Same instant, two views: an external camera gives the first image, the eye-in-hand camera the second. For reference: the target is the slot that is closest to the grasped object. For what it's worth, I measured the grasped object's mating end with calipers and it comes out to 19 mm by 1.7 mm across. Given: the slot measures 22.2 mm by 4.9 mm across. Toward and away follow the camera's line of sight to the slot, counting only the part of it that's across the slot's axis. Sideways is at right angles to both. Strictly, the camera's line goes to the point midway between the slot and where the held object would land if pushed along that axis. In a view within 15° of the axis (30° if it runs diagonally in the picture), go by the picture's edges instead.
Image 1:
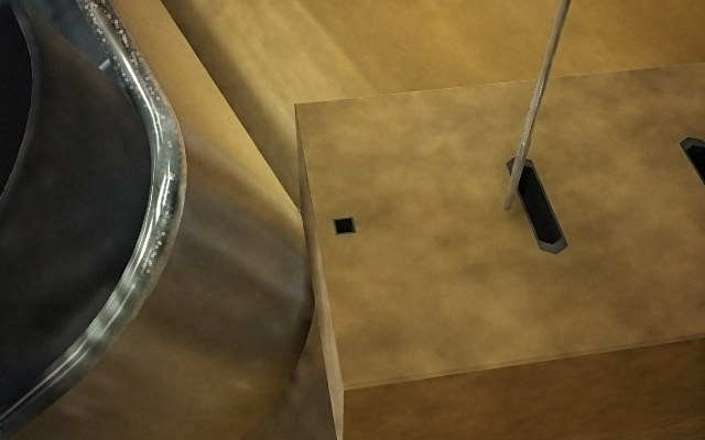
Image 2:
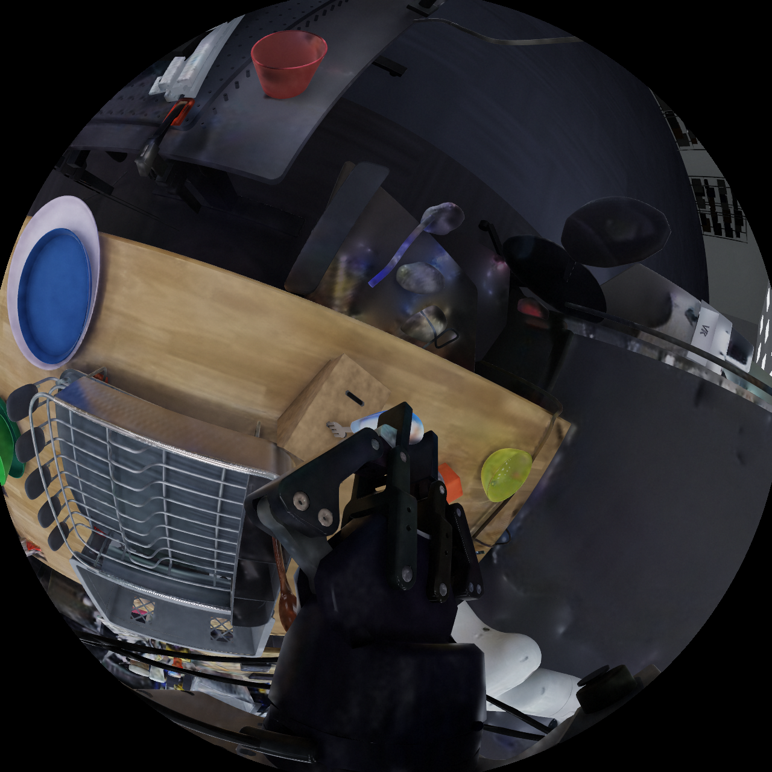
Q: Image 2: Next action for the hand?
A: Twist the grasped object 27 degrees counterclockwise, as seen from its back end. Move the grasped object 6.6 mm away from the camera. Then guide it straight in.
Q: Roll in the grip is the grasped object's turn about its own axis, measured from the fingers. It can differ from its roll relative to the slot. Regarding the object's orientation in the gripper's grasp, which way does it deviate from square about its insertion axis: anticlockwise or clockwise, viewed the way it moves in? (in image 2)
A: Clockwise
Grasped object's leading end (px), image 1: x=513, y=181
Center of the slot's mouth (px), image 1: x=535, y=202
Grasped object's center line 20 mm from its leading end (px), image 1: x=533, y=113
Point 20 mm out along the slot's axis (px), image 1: x=557, y=135
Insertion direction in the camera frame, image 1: [-0.02, 0.62, 0.78]
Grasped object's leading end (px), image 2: x=331, y=429
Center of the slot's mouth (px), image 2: x=336, y=429
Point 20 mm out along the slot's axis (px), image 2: x=344, y=429
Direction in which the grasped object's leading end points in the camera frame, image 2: [-0.54, 0.15, 0.83]
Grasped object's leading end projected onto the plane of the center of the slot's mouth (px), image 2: x=330, y=429
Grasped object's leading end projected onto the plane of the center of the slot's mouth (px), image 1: x=512, y=184
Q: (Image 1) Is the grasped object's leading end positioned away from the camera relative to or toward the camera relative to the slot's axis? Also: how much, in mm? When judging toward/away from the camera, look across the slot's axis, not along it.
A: Away, 3.2 mm
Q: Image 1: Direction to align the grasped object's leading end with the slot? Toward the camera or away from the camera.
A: Toward
